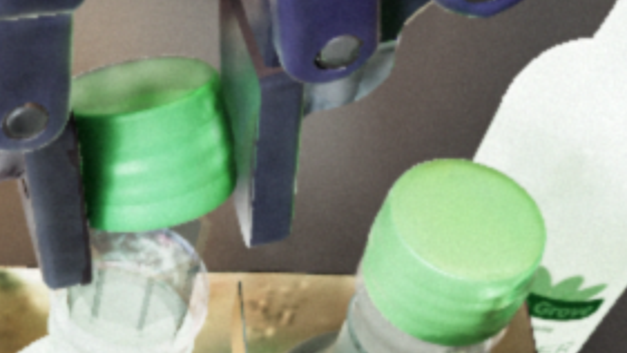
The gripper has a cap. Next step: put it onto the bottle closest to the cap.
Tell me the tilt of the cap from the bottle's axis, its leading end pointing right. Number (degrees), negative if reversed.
20
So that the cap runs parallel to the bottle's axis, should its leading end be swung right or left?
Left
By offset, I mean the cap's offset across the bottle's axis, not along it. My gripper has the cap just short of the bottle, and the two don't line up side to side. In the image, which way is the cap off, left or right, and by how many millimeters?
Right, 0.6 mm
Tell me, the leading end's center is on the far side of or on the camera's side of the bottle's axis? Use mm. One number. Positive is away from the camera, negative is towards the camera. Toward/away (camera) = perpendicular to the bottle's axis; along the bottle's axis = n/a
0.0
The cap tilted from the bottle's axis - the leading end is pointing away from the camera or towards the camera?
Towards
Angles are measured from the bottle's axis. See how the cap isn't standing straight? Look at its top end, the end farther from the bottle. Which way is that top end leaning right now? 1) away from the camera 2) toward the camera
1
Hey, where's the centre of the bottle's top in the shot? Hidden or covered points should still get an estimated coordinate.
(141, 226)
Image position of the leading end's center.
(152, 196)
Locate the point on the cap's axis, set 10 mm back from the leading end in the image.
(141, 132)
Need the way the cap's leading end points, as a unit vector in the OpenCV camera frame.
[0.20, 0.90, 0.40]
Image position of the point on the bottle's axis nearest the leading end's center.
(148, 195)
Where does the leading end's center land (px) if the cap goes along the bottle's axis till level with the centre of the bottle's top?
(145, 227)
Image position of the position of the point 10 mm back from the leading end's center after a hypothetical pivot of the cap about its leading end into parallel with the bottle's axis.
(161, 151)
